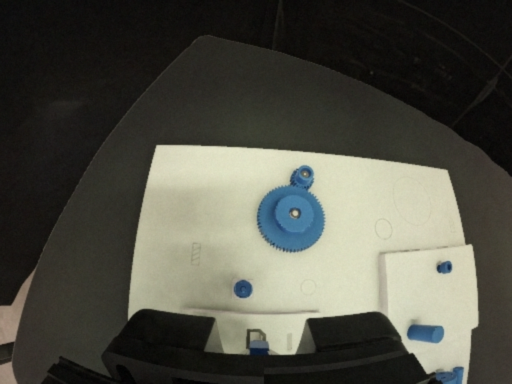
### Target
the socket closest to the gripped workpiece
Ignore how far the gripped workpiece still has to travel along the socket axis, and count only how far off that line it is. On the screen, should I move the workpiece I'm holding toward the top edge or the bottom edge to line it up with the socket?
top

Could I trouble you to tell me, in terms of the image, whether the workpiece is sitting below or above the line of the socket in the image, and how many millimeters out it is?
Below, 2.2 mm

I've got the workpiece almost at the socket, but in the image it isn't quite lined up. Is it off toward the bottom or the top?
bottom
